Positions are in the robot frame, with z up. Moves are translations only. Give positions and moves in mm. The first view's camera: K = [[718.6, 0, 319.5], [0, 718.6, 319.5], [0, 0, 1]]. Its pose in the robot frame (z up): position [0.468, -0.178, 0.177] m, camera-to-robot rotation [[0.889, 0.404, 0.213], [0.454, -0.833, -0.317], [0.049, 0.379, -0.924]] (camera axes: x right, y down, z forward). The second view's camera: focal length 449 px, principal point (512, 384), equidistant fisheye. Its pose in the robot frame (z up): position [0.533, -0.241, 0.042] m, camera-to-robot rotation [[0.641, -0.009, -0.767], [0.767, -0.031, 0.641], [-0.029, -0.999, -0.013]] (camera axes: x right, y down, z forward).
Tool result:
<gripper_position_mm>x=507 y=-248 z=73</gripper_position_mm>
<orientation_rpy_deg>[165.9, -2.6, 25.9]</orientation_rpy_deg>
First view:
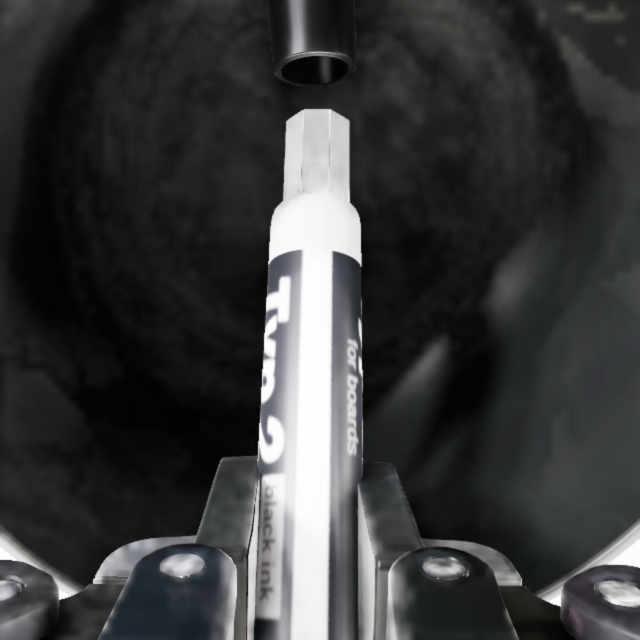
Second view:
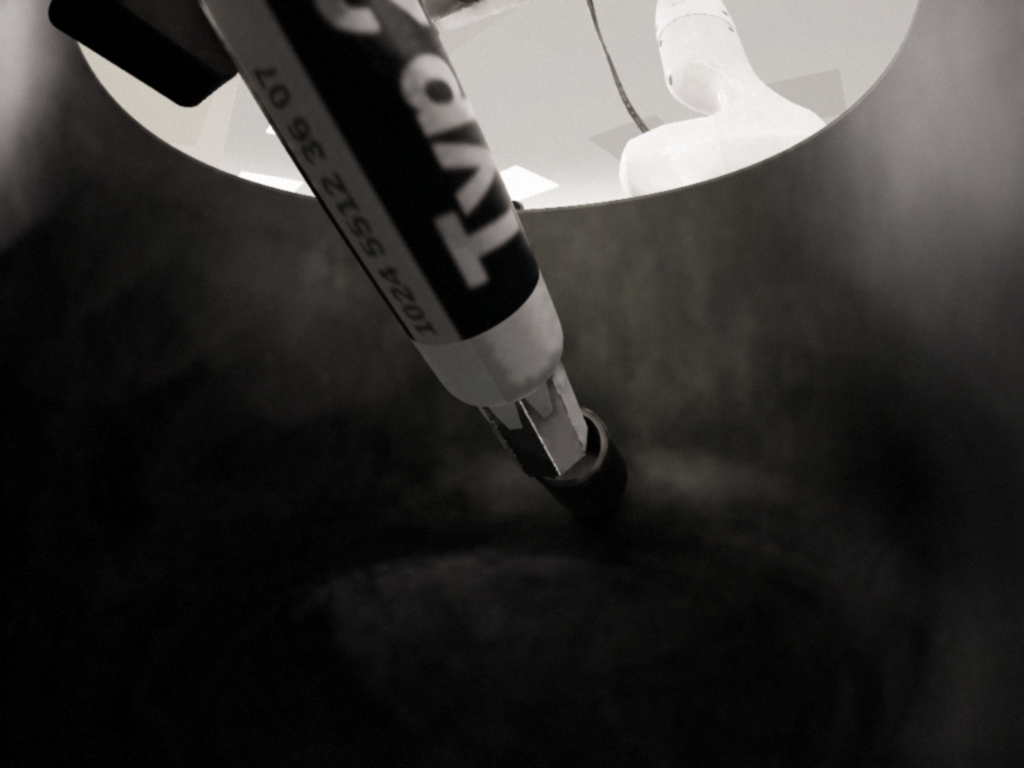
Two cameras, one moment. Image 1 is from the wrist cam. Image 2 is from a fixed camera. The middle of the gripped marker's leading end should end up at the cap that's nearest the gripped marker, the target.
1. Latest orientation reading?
[165.9, -2.6, 25.9]
